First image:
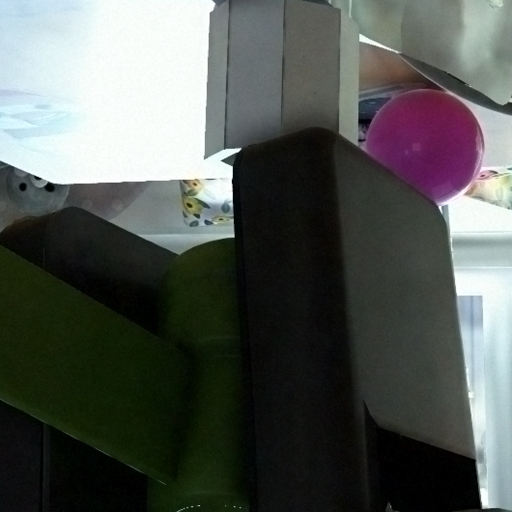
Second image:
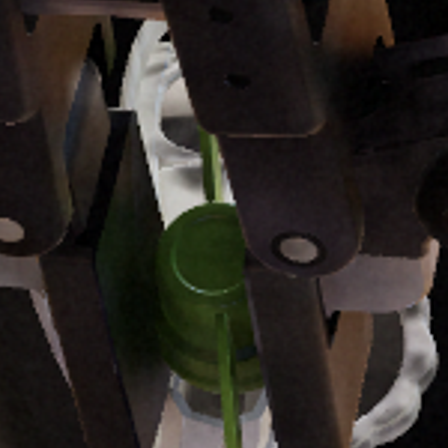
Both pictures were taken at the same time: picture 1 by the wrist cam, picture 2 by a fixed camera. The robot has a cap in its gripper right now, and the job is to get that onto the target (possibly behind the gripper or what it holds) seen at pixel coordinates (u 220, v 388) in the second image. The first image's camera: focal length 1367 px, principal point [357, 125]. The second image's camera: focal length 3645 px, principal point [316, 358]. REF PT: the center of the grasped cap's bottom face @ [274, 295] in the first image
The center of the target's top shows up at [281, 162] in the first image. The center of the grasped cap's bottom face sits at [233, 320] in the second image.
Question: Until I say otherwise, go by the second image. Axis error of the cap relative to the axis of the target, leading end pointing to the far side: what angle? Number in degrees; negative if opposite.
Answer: 25
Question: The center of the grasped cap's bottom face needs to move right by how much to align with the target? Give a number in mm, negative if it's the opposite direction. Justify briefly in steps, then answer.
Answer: Leading end at [233, 320], target at [220, 388]
Gap along the axis ≈ 10.8 mm
Pushed straight on, it lands at [226, 386]
Its miss has a component of 5.7 px right
Scale that way ≈ 8.68 px/mm
Offset = 5.7 / 8.68 = 0.7 mm
=> -0.7
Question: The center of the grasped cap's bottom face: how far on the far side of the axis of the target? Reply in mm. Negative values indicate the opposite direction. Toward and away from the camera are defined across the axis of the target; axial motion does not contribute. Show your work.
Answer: The second image: leading end at [233, 320], target at [220, 388]
The first image: leading end at [274, 295], target at [281, 162]
Let g be the gap along the axis, d the offset away from the second image's camera, and s the offset to the right in the second image
s ≈ 0.7 mm
In the second image it looks 7.8 mm out along the axis: 0.7 g + 0.72 d = 7.8
In the first image it looks 10.7 mm out along the axis: 0.98 g + 0.16 d + 0.12 s = 10.7
Solving: g = 10.8 mm, d = 0.4 mm
=> 0.4
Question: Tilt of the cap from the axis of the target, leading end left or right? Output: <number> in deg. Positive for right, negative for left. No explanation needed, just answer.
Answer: 8
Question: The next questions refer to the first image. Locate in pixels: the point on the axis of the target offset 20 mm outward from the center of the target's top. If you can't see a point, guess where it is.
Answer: [276, 411]
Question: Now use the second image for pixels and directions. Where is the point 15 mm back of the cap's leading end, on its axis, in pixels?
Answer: [220, 271]
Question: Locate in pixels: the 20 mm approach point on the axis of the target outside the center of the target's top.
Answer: [233, 264]
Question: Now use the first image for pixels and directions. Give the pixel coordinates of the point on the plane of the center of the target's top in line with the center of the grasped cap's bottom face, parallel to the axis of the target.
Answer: [277, 164]
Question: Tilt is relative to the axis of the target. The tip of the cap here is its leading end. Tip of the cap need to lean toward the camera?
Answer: Yes
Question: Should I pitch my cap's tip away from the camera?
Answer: No.
